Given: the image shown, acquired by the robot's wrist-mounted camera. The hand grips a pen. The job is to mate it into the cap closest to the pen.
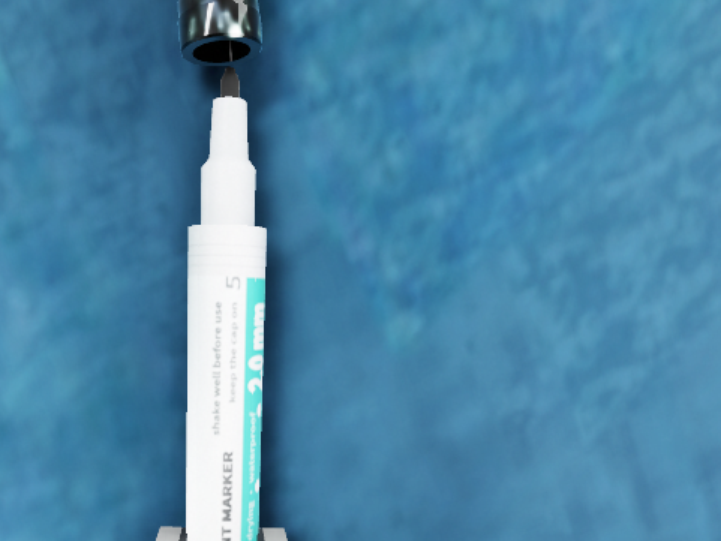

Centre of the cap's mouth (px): x=221, y=52
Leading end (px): x=230, y=67
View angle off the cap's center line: 71°
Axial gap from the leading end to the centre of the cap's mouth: 2.4 mm
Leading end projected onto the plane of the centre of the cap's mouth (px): x=229, y=54
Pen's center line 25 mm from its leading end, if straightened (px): x=240, y=196

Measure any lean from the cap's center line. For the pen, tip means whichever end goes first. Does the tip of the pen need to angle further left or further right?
Further left

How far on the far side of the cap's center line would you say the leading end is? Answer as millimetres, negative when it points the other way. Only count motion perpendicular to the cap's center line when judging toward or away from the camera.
+1.8
